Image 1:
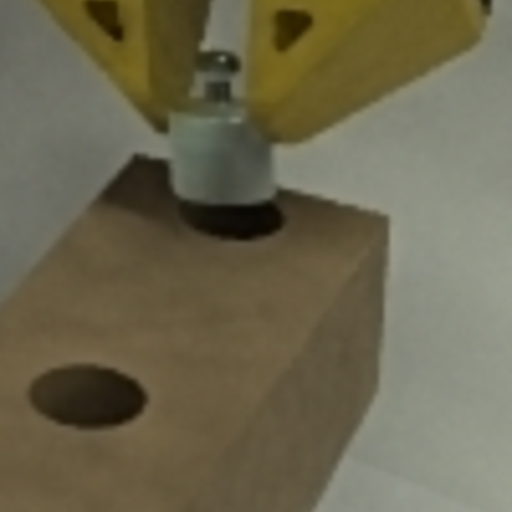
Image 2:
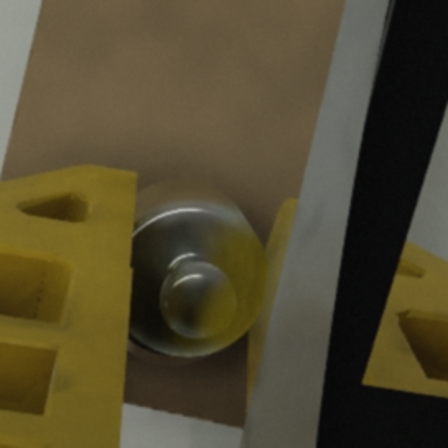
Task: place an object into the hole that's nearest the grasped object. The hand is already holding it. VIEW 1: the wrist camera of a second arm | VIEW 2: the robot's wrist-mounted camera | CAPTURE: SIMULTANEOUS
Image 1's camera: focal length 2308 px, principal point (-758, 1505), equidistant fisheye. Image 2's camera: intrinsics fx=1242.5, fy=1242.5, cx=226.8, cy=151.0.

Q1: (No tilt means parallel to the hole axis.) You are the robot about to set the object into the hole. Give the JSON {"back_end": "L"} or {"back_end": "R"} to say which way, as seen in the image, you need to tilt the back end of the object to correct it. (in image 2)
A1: {"back_end": "L"}
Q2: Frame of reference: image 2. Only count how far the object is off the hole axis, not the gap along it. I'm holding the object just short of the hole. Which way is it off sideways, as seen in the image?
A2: Right.
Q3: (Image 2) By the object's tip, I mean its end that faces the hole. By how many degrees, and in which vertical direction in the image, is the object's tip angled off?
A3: 13° up
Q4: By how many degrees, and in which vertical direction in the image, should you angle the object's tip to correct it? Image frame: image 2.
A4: 13° down
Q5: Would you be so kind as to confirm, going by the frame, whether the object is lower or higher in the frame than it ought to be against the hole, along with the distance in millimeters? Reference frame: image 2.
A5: Higher, 4.4 mm
